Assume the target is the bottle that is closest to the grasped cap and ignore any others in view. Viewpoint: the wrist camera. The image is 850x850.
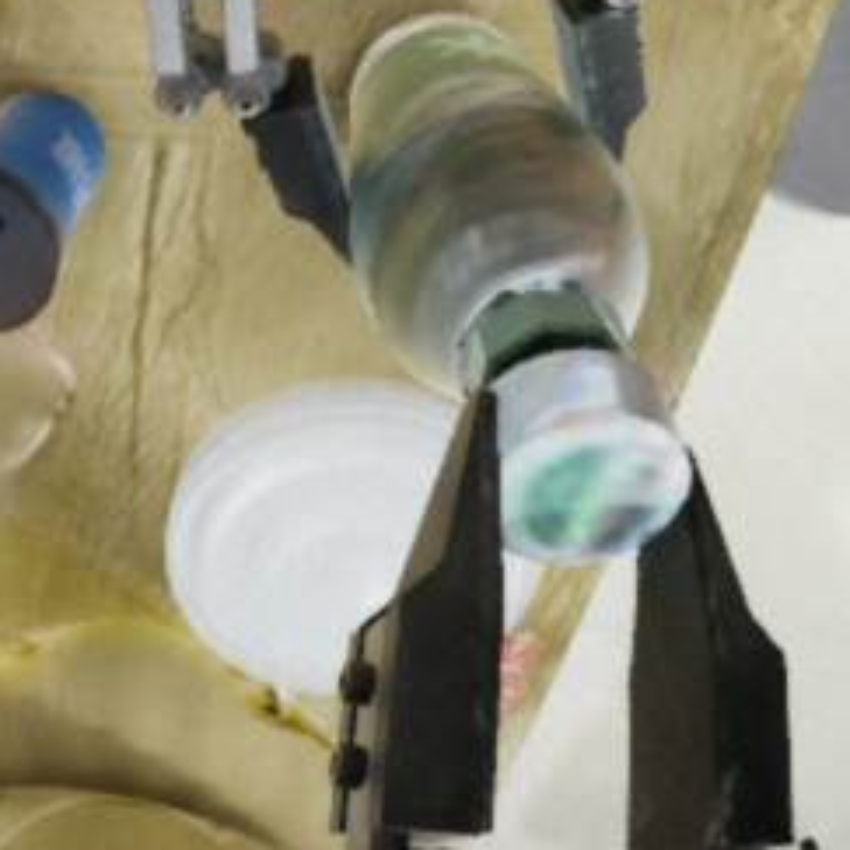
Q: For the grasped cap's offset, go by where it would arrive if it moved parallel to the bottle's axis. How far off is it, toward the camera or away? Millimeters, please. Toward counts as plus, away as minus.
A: -3.1 mm
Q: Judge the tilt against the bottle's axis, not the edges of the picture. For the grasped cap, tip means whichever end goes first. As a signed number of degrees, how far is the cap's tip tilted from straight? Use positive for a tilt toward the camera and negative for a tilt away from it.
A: +9°
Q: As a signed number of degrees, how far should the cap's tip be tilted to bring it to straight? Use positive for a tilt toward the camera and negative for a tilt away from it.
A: -9°
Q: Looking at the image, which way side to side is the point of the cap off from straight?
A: Right
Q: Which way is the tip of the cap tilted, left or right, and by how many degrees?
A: Right, 7 degrees
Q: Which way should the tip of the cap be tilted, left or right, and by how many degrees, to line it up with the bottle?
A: Left, 7 degrees
